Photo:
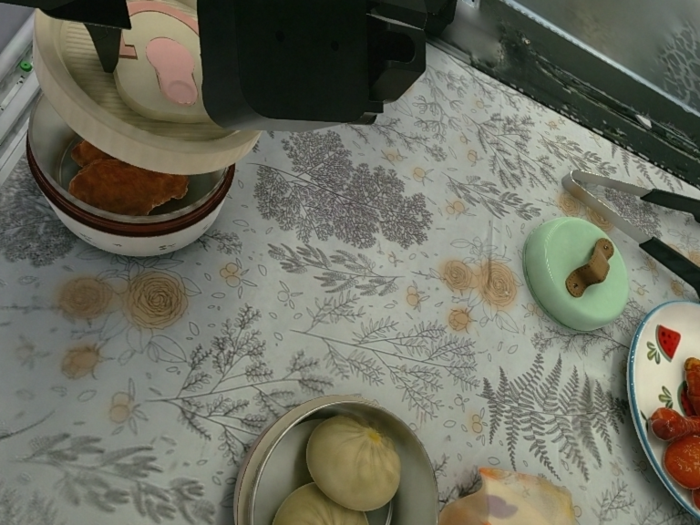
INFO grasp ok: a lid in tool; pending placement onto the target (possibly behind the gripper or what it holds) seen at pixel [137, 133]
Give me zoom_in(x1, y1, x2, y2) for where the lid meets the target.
zoom_in(0, 0, 370, 370)
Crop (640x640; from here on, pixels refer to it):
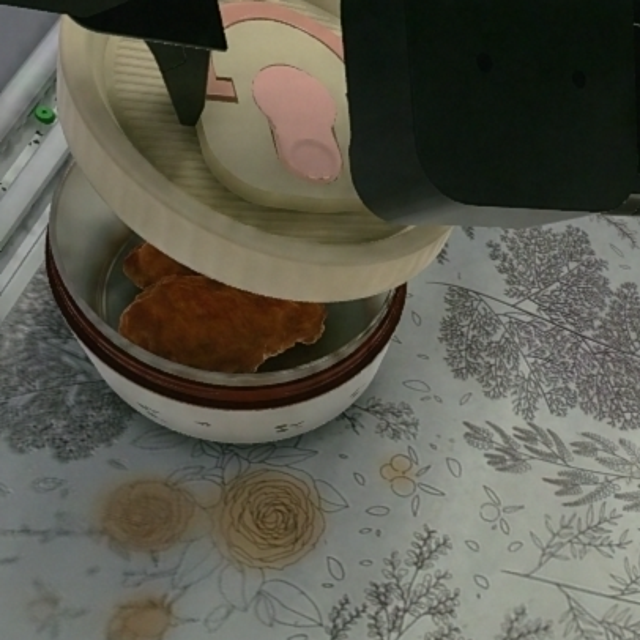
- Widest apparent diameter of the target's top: 358 px
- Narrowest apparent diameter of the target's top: 276 px
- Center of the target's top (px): (238,231)

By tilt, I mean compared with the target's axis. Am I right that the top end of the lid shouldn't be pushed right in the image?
Yes

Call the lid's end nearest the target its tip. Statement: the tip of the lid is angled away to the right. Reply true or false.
false
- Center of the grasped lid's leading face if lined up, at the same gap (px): (234,170)
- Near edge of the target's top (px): (240,379)

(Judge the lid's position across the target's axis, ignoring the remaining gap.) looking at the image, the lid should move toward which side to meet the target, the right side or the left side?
the left side

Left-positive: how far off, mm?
-13.6 mm
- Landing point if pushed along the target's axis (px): (280,200)

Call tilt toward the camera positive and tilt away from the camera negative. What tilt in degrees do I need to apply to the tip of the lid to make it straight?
-3°

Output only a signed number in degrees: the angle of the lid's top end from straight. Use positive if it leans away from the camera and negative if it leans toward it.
3
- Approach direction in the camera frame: [-0.36, 0.32, 0.88]
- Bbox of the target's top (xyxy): [49, 98, 401, 377]

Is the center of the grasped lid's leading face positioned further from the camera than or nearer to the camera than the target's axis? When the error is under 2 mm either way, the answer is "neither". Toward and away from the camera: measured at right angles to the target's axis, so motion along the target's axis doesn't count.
Further

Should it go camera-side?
Yes.
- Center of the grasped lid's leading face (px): (281,138)
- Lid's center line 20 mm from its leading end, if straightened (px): (281,93)
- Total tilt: 11°
